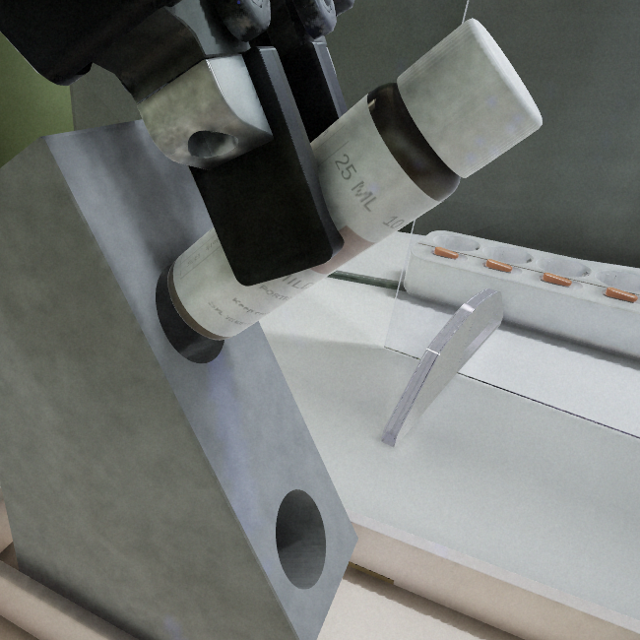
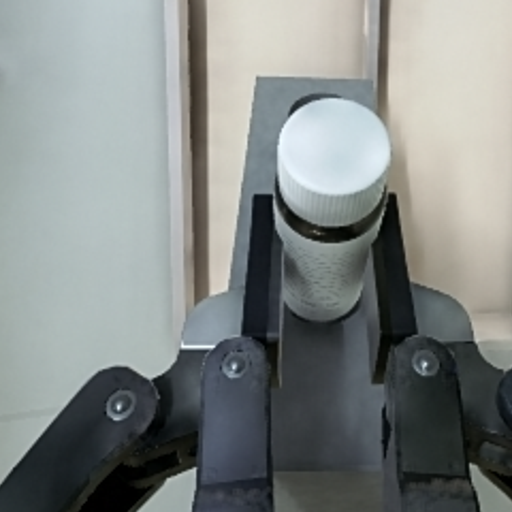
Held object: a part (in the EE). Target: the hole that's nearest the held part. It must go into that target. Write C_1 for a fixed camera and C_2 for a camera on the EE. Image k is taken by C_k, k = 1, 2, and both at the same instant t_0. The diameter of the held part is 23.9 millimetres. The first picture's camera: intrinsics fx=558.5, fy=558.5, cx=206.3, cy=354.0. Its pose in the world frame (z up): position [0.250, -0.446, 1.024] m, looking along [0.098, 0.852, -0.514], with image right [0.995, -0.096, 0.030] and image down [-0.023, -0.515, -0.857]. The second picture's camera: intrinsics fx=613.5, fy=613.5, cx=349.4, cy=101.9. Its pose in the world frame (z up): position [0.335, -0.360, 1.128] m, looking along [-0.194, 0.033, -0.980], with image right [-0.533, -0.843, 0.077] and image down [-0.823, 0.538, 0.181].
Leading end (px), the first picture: (201, 300)
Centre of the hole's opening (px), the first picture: (192, 312)
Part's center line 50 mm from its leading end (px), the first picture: (366, 176)
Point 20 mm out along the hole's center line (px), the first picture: (256, 289)
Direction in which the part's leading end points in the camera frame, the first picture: [-0.64, 0.42, 0.64]
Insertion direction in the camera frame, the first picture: [-0.76, 0.23, 0.61]
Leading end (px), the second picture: (320, 281)
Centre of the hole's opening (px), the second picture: (322, 282)
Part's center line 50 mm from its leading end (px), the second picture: (328, 207)
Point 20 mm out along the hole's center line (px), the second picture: (325, 243)
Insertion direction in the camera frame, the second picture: [-0.06, 0.74, 0.67]
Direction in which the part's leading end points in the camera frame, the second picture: [-0.07, 0.57, 0.82]
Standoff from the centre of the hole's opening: 3.7 mm
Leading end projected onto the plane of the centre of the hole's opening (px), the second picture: (320, 288)
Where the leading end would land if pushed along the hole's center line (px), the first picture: (190, 304)
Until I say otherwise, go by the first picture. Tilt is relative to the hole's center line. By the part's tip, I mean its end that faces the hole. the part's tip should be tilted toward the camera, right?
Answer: yes
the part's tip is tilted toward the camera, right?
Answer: no
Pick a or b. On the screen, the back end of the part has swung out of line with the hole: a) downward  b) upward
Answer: b
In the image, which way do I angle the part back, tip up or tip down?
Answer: Tip up
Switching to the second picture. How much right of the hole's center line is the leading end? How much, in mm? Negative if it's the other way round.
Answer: -0.6
